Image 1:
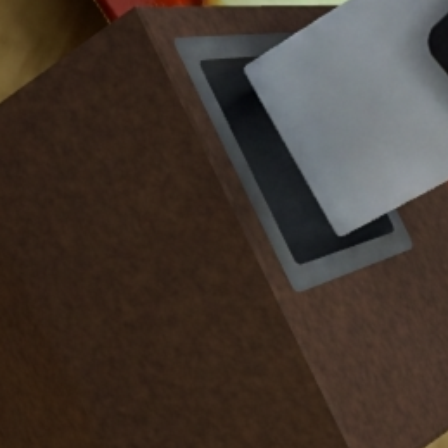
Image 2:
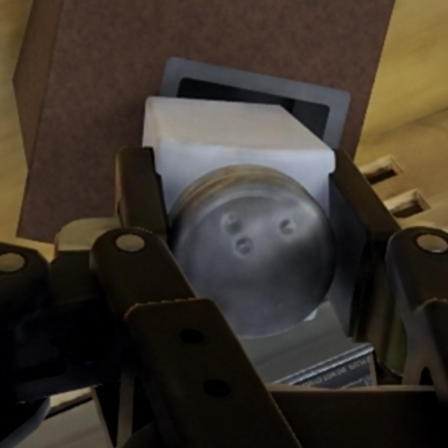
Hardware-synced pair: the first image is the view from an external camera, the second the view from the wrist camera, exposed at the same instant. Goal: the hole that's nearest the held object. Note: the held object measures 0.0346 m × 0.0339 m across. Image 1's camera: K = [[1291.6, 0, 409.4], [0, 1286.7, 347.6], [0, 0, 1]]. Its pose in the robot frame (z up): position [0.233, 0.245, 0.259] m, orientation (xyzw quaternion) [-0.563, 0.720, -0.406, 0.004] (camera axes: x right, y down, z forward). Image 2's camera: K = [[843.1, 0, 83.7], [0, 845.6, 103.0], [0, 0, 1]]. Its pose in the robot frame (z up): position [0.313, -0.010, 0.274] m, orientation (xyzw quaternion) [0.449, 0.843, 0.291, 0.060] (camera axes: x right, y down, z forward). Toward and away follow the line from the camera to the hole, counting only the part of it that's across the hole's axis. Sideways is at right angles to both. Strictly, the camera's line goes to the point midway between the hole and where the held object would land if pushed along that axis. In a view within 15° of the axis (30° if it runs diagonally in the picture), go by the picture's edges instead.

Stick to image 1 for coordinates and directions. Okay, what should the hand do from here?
Twist the held object 7° clockwise, as seen from its rear end. Move the held object 8.0 mm towards the camera. Then slide it straight in.
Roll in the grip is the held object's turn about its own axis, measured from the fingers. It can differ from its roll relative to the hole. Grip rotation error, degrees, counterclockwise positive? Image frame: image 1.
-2°
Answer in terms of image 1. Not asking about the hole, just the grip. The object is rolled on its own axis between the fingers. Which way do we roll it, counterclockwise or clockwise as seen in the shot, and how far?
Counterclockwise, 2°
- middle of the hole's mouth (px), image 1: [303, 152]
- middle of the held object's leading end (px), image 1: [329, 135]
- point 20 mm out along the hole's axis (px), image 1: [388, 102]
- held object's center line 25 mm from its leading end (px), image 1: [435, 73]
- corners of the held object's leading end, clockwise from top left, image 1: [240, 68], [321, 41], [406, 194], [337, 239]
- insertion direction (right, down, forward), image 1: [-0.79, 0.36, 0.49]
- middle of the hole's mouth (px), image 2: [238, 165]
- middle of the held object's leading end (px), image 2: [207, 167]
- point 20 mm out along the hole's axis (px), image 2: [252, 186]
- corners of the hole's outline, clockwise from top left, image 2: [180, 76], [331, 105], [294, 252], [148, 223]
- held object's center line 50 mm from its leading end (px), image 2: [237, 231]
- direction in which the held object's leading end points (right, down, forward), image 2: [0.03, -0.17, 0.98]
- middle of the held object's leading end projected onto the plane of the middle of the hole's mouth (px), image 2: [206, 165]
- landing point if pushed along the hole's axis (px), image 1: [321, 140]
